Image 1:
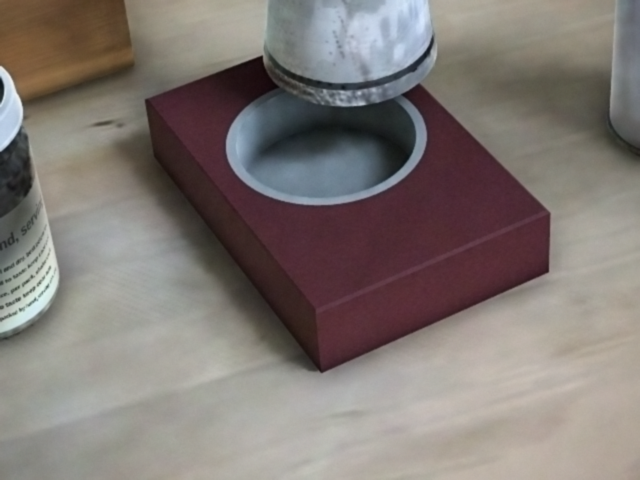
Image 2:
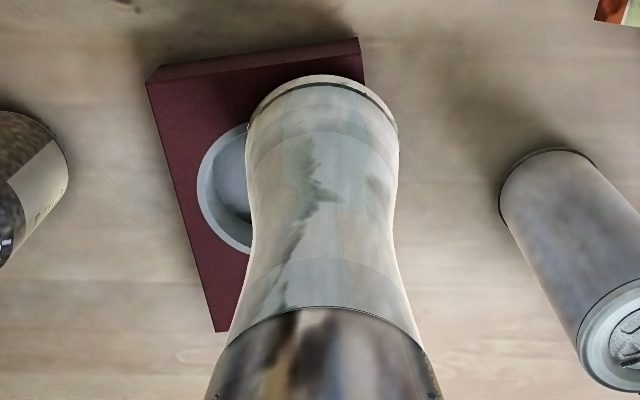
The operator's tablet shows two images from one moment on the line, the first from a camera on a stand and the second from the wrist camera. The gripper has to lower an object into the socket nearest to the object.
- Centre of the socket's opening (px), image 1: [326, 138]
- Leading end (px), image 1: [350, 52]
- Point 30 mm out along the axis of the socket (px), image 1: [320, 71]
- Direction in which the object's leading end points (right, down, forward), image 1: [0.06, 0.72, 0.69]
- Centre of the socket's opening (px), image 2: [276, 193]
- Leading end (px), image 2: [322, 149]
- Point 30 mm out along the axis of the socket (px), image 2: [271, 227]
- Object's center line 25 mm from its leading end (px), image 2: [322, 176]
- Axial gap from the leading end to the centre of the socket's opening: 13.3 mm
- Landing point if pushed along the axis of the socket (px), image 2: [322, 137]
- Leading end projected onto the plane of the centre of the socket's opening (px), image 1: [352, 81]
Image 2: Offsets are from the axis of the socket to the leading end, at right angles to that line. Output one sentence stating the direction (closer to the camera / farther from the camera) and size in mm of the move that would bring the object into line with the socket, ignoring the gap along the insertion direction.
Move it 28.8 mm farther from the camera.
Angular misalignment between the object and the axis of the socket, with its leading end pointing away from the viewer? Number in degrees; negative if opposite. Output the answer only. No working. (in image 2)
-1
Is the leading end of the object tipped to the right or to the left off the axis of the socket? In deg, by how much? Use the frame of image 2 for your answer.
0 degrees
